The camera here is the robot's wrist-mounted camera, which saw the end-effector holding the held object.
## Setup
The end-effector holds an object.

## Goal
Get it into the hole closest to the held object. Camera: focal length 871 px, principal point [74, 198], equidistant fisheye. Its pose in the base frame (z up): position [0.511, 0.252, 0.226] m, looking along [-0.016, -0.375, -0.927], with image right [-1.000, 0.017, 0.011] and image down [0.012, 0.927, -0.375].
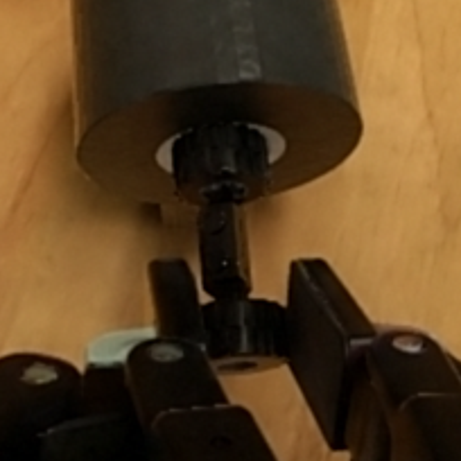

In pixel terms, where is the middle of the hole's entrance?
[221, 152]
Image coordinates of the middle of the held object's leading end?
[218, 143]
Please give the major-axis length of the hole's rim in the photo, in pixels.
105
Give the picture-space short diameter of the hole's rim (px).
44
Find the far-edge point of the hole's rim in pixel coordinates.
[223, 173]
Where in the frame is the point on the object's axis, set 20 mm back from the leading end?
[226, 230]
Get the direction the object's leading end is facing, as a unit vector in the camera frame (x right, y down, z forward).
[-0.02, -0.92, 0.40]
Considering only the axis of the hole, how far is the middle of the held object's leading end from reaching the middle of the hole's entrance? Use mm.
1.9 mm
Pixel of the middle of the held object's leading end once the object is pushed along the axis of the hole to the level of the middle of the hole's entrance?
[217, 135]
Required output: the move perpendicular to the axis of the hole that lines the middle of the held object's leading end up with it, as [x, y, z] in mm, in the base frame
[-2.2, 0.0, -8.6]
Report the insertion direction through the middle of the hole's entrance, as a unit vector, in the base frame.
[0.02, -1.00, 0.00]
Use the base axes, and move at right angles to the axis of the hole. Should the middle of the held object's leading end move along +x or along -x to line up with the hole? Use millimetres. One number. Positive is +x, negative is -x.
-2.2
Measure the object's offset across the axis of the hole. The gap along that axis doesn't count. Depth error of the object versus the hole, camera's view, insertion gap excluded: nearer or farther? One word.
nearer
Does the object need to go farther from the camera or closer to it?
Farther from the camera, by 8.9 mm.
